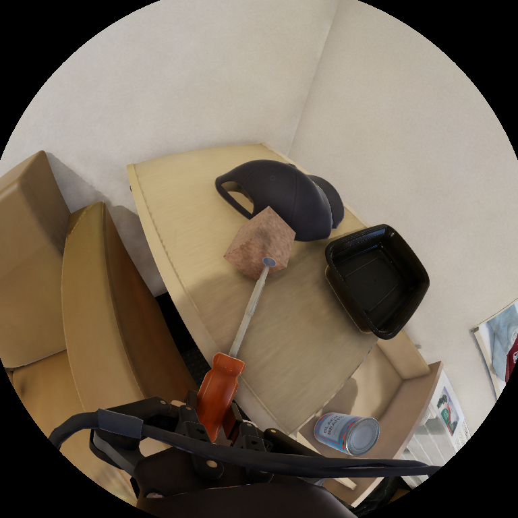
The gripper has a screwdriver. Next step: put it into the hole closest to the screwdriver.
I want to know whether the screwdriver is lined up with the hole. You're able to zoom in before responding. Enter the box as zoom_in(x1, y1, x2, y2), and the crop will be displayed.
zoom_in(220, 230, 320, 330)
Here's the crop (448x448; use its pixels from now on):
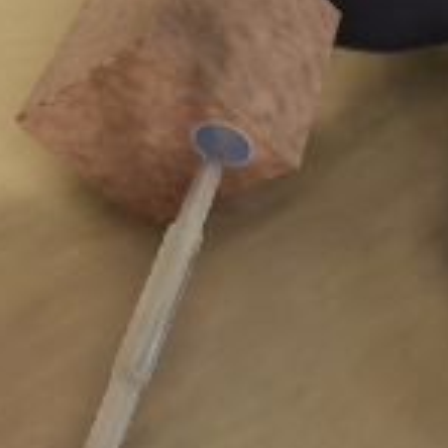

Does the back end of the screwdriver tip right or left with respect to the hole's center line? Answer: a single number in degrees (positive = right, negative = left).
-0.5

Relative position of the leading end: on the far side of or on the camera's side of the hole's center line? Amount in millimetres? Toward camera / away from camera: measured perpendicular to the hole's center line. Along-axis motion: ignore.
1.7 mm to the far side

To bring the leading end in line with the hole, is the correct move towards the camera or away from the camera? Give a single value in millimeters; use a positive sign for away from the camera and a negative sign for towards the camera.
-1.7

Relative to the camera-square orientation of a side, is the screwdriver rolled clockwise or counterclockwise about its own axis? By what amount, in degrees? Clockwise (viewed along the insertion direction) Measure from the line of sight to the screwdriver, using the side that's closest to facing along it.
Hard to tell from this view: somewhere between 51.0° clockwise and 16.0° clockwise. A closer look or another angle would help.

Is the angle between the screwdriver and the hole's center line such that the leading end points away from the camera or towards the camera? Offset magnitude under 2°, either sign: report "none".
Towards

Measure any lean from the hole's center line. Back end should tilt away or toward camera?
toward
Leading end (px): [217, 150]
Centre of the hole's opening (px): [221, 144]
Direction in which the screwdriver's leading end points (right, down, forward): [0.34, -0.81, 0.48]

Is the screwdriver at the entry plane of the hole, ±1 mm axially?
Yes
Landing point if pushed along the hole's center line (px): [218, 147]
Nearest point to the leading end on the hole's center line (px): [221, 146]
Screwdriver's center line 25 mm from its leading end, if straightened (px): [185, 237]
